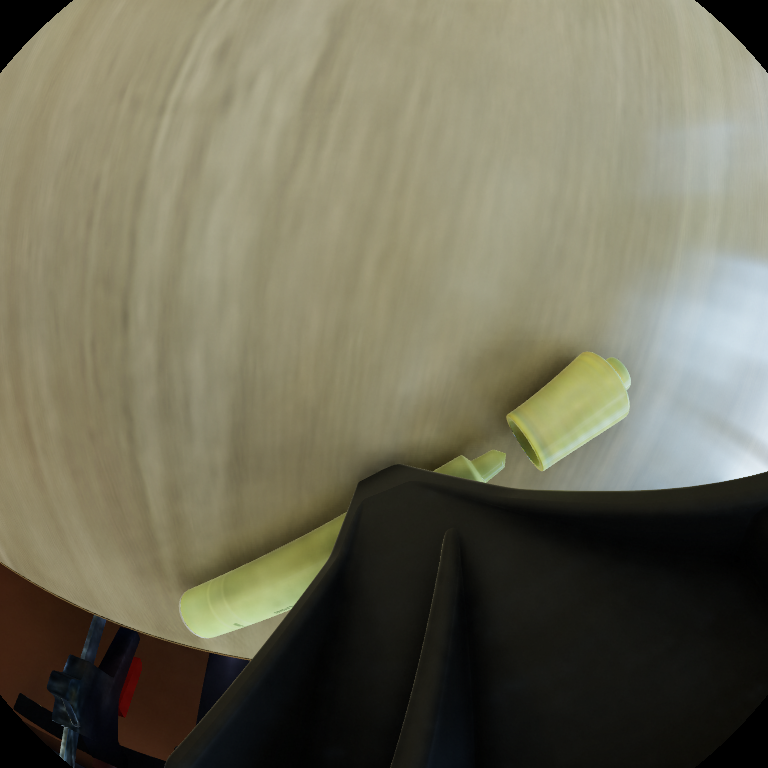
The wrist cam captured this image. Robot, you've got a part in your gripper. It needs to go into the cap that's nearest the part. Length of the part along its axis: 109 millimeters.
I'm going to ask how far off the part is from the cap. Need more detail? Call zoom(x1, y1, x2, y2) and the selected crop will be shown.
zoom(460, 400, 560, 500)
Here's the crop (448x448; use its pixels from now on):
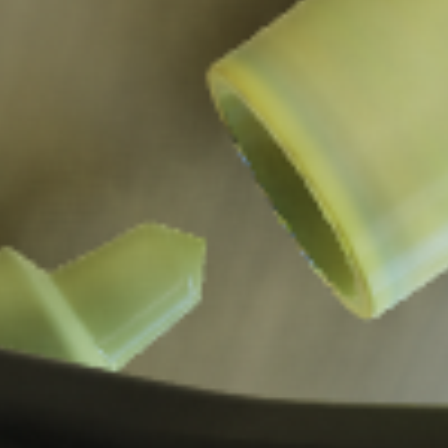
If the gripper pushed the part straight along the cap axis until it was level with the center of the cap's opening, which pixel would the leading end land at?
x=274, y=192
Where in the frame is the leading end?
x=204, y=239
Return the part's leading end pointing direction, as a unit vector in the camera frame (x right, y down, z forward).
[0.83, -0.56, -0.08]
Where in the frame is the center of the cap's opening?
x=288, y=195
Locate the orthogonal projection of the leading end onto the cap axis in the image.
x=215, y=244
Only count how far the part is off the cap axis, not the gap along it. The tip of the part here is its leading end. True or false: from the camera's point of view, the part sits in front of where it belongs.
False
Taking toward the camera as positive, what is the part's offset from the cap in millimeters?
-4 mm
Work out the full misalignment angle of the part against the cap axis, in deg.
1.6°
